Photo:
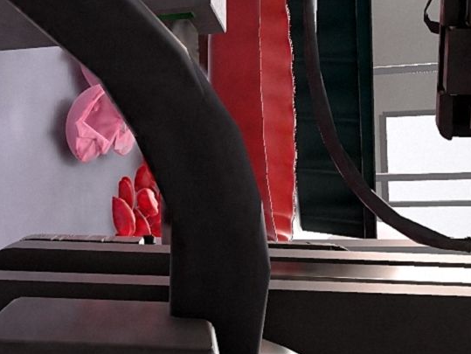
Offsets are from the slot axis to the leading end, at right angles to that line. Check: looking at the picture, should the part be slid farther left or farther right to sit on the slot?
Farther left

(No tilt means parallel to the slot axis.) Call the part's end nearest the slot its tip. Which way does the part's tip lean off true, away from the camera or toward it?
Toward

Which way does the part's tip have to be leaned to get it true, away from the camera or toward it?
Away

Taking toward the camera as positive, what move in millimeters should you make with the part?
1 mm
